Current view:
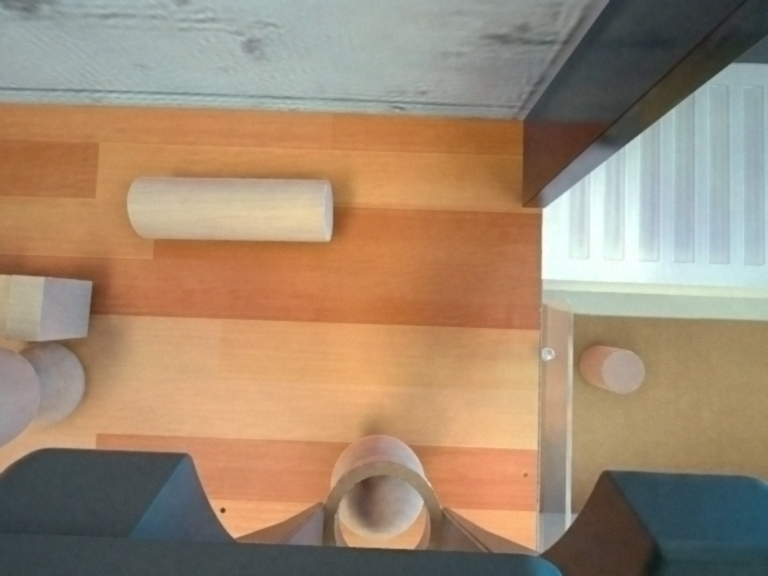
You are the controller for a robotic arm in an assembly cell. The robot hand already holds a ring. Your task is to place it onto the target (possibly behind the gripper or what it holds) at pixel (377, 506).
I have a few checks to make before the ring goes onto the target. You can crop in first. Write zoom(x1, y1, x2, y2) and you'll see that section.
zoom(300, 406, 470, 576)
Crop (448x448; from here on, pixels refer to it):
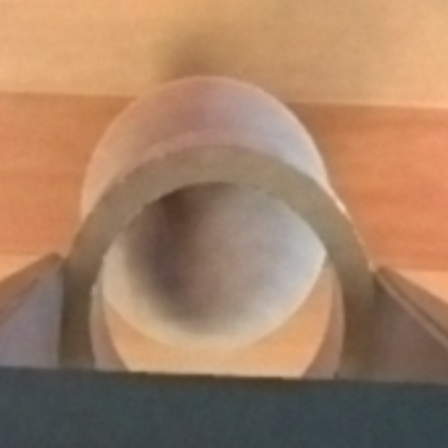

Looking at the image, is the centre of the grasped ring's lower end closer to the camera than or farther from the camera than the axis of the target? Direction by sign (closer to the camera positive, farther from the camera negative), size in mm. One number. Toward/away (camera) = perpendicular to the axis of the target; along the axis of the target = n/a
0.4

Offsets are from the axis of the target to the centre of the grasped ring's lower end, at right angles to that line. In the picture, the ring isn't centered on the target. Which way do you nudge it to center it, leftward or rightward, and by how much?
Leftward, 2.1 mm

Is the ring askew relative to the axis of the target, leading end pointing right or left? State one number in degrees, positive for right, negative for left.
0

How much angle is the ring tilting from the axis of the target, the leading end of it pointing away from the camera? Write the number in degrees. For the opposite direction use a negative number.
12

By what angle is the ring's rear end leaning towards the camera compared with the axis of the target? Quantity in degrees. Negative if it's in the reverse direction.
12

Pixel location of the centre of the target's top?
x=203, y=265

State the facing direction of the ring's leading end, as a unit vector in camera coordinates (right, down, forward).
[0.00, 0.26, 0.97]

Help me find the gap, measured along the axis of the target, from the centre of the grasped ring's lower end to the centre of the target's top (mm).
6.9 mm

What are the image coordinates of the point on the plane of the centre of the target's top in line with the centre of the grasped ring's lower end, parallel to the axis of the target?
x=217, y=263

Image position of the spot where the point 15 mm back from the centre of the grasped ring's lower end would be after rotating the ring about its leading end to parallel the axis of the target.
x=216, y=345
